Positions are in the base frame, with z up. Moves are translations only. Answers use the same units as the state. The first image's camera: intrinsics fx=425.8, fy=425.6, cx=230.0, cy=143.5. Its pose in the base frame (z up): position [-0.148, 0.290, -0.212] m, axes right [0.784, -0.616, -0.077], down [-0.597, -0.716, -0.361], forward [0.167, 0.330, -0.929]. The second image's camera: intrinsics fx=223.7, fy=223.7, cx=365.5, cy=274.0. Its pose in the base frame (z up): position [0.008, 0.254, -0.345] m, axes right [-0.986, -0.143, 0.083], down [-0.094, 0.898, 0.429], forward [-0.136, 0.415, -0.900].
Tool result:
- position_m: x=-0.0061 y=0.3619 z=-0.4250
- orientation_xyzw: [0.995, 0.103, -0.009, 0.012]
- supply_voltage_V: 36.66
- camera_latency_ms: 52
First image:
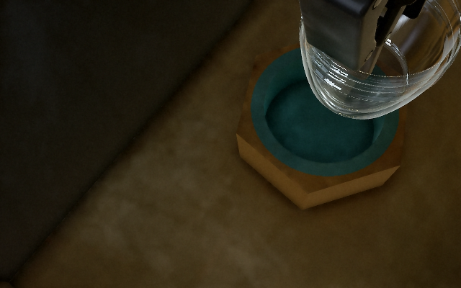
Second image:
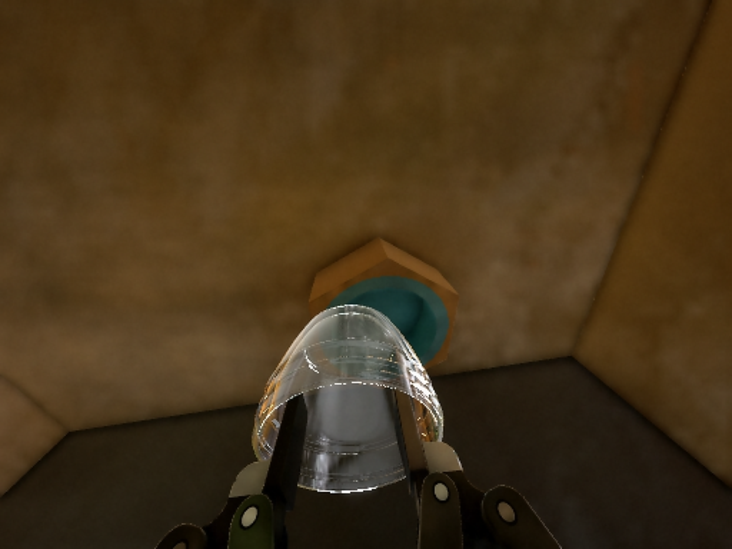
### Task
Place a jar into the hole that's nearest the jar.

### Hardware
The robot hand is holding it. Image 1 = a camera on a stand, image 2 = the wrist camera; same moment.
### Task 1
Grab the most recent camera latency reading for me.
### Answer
52 ms
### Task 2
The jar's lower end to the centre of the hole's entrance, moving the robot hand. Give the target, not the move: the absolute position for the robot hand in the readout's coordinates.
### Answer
x=-0.0325 y=0.3632 z=-0.4372
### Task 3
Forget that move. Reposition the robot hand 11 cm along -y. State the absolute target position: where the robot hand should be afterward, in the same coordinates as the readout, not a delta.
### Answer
x=-0.0061 y=0.2519 z=-0.4250
